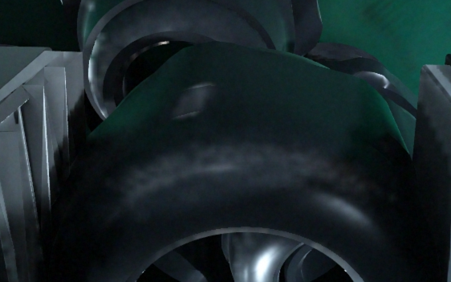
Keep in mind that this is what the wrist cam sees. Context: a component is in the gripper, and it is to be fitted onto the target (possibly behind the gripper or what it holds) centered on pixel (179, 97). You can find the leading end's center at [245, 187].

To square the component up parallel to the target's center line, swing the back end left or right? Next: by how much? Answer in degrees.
right, 1°
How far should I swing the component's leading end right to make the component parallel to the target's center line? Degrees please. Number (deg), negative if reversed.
-1
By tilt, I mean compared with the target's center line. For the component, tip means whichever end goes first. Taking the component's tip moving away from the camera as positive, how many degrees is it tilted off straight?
11°
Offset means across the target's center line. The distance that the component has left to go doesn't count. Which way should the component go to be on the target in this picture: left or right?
left
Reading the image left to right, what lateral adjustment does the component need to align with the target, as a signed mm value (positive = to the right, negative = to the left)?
-9.1 mm
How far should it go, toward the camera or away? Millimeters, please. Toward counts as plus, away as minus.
+6.4 mm
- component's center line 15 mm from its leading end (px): [245, 262]
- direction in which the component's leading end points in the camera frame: [-0.01, -0.40, 0.92]
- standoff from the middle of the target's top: 9.8 mm
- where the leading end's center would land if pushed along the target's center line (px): [245, 139]
